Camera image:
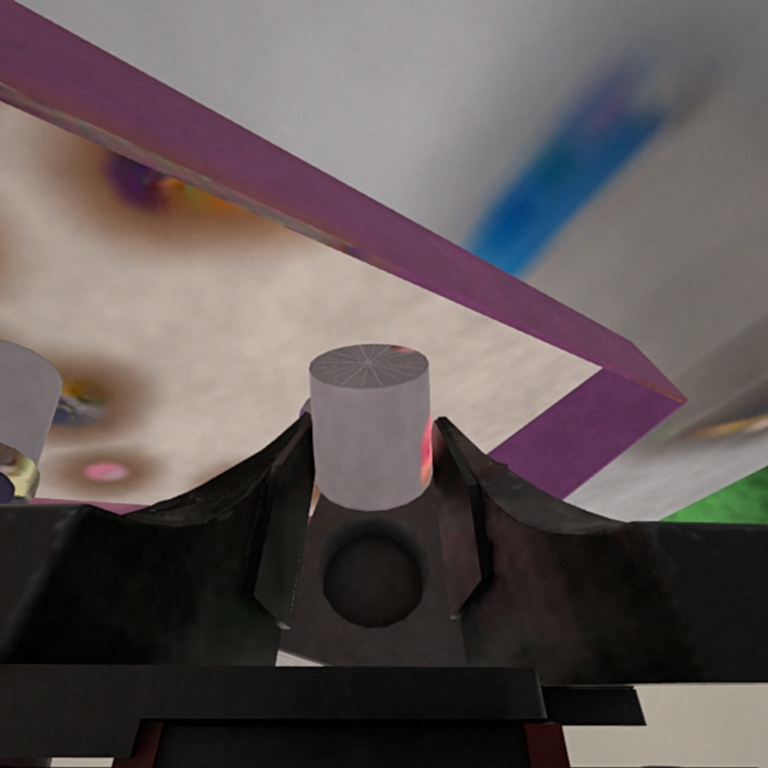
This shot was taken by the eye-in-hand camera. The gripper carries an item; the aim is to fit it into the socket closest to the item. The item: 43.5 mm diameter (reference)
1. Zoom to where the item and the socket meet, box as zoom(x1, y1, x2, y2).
zoom(180, 330, 600, 750)
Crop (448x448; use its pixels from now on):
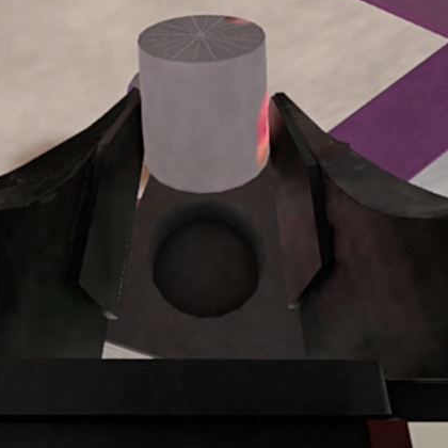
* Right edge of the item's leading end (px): (268, 149)
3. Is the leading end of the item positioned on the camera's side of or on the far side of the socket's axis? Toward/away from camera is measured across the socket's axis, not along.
Far side
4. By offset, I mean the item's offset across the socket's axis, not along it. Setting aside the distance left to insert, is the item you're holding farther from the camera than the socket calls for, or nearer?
Farther
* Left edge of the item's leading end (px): (145, 150)
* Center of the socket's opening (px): (207, 250)
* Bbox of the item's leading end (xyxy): [144, 117, 268, 192]
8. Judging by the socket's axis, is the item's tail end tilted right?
No
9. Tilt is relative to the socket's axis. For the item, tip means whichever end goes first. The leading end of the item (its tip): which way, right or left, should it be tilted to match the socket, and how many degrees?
Left, 5°
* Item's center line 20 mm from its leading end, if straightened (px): (208, 117)
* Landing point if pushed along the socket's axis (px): (203, 213)
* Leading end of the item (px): (206, 150)
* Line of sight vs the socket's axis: 19 degrees
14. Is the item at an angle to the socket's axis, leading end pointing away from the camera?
No
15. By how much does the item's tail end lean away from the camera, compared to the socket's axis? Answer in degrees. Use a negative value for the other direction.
+23
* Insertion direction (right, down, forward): [-0.05, 0.68, 0.73]
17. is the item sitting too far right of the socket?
no
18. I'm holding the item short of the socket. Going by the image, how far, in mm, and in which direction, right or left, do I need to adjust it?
2.7 mm, right
